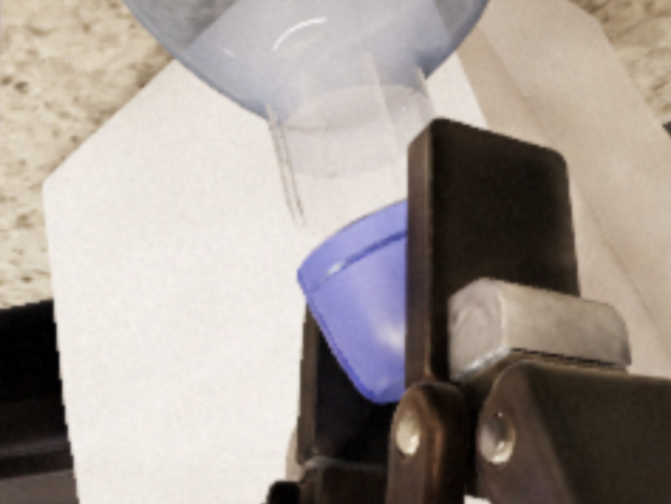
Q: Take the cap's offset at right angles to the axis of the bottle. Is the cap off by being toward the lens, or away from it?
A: Away from the lens, 2.0 mm.
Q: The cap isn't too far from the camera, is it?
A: Yes, it is.
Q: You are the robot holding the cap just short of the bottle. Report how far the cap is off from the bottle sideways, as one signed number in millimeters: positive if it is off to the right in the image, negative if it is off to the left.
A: +1.9 mm
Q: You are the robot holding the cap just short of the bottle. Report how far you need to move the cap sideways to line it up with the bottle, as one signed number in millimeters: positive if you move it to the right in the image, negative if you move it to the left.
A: -1.9 mm
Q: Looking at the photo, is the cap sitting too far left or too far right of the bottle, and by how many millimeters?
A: Too far right, 1.9 mm
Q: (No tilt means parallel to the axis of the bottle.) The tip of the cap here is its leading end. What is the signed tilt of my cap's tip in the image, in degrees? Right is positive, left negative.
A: -8°
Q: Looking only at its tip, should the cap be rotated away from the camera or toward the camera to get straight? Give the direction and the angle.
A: Away from the camera, 9°
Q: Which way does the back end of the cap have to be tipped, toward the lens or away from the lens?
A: Toward the lens
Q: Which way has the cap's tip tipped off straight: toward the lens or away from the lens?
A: Toward the lens, by 9°.
